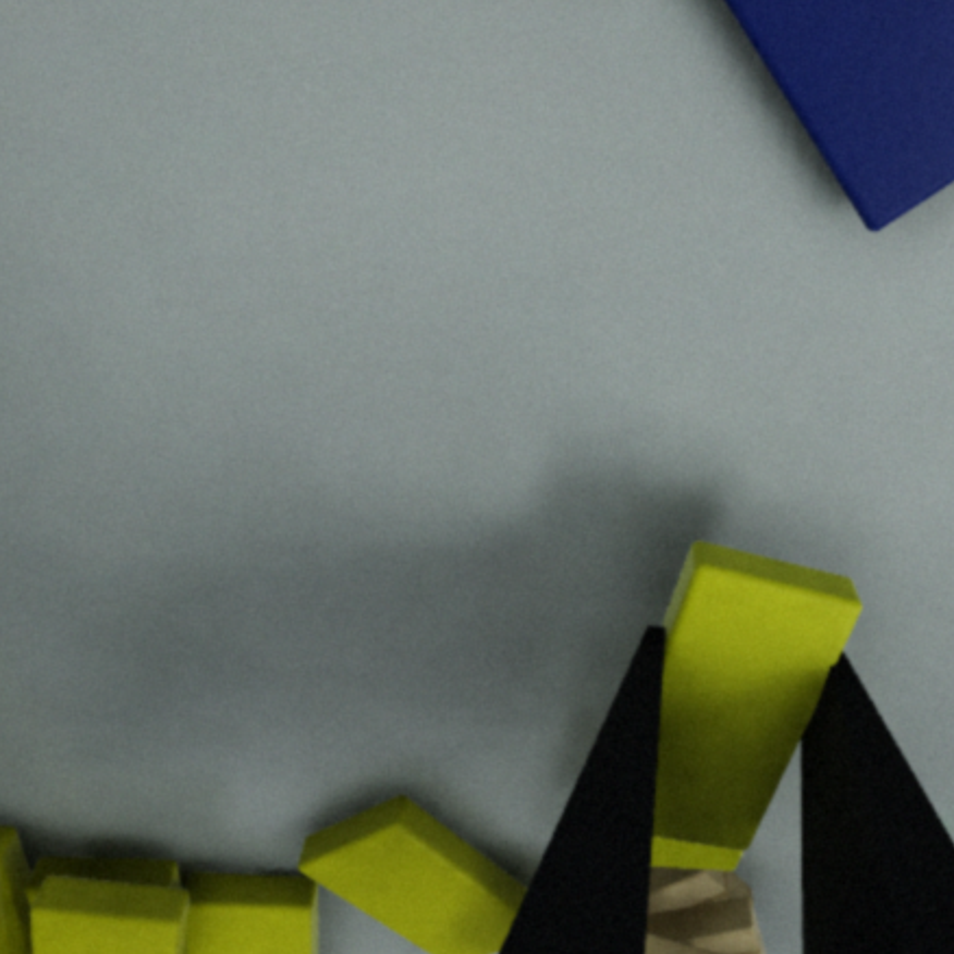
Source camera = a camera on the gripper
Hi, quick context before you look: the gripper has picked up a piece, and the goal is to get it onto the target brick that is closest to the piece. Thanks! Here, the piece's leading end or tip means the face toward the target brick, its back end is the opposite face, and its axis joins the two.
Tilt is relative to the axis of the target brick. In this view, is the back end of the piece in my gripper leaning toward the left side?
No
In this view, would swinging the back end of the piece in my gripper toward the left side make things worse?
No
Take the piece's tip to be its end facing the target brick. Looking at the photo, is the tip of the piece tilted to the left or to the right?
To the left.
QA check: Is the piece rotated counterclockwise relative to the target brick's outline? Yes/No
No
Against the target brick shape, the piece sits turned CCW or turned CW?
CW
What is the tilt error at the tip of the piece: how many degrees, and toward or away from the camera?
10° away from the camera
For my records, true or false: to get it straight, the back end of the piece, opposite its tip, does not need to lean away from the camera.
False
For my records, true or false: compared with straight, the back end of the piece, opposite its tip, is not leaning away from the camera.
True
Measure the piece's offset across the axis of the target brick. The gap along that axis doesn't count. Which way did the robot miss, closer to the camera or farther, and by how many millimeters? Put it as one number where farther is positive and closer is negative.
-29.1 mm
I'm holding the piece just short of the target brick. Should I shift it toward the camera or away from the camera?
I should shift it away from the camera.
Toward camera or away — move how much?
29.1 mm away from the camera.
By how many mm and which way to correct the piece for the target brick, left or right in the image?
3.7 mm left
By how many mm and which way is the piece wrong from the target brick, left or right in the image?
3.7 mm right
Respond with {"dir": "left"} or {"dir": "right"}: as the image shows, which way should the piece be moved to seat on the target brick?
{"dir": "left"}
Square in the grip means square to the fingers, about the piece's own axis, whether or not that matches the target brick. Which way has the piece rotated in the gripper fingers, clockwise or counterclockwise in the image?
Clockwise
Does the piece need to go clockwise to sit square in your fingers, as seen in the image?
No
